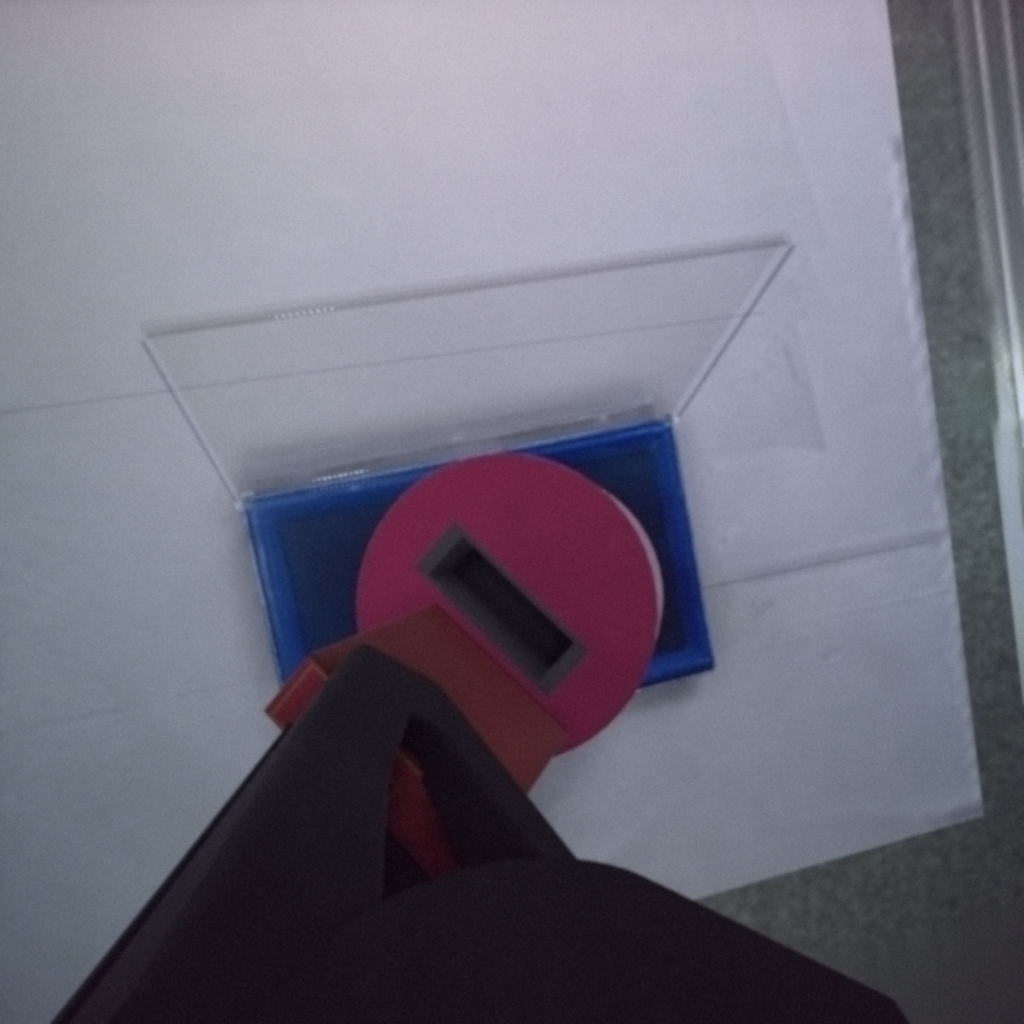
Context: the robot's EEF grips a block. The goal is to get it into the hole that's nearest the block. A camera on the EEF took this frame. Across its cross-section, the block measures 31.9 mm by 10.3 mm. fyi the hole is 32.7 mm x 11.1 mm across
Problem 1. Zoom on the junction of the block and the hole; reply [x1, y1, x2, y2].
[320, 520, 720, 920]
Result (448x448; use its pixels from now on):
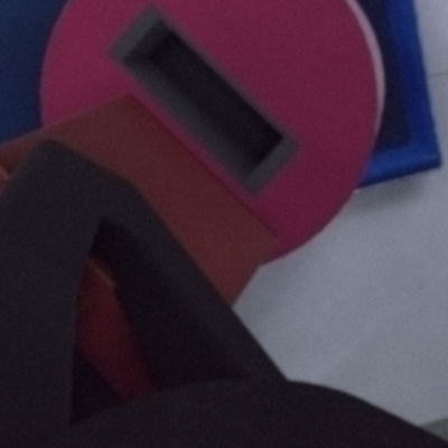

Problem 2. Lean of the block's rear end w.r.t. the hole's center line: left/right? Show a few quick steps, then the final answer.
Leading end at [183, 185]
30 mm back along its center line: [107, 247]
If it were straight, that would be at [122, 229]
The difference has a component of 15.2 px left
At about 7.79 px/mm, that's 15.2 / 7.79 = 2.0 mm
Its rear end leans asin(2.0 / 30) = 4° that way, so its leading end points right
Final answer: Left

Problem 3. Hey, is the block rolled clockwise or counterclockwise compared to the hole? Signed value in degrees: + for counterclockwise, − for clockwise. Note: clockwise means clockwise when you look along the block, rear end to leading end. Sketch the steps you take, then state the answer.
Across its leading end, its midline runs from [112, 114] to [258, 259]
Matched to the hole, that would run from [112, 114] to [258, 259]
So it's rolled about 0°
Final answer: 0

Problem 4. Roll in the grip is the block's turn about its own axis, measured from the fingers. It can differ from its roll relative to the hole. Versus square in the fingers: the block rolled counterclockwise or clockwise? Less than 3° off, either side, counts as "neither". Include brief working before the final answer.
Across its leading end, its midline runs from [112, 114] to [258, 259]
Square in the fingers, that would run from [113, 113] to [257, 260]
So it's rolled about 1° counterclockwise
Final answer: neither

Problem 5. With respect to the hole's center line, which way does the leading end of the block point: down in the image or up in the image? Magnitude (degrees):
Up, 4°

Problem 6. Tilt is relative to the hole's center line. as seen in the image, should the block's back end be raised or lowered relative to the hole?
it should be raised.

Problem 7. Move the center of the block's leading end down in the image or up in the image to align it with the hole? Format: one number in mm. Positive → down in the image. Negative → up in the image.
-11.3

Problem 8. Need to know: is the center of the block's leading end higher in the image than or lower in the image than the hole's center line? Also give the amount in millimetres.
Lower, 11.3 mm

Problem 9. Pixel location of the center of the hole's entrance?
[201, 97]

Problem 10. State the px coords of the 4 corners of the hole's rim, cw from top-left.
[159, 17], [284, 137], [244, 180], [122, 60]

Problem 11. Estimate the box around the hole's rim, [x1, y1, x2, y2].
[122, 17, 284, 180]

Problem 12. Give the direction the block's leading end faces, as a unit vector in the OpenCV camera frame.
[0.28, -0.04, 0.96]

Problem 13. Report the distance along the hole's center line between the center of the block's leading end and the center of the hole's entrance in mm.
Can't tell exactly when looking along the axis: about 22 to 39 mm. A side view would help.

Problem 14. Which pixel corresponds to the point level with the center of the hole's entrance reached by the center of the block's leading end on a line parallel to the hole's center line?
[221, 158]

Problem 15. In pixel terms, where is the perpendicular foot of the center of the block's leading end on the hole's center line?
[160, 112]
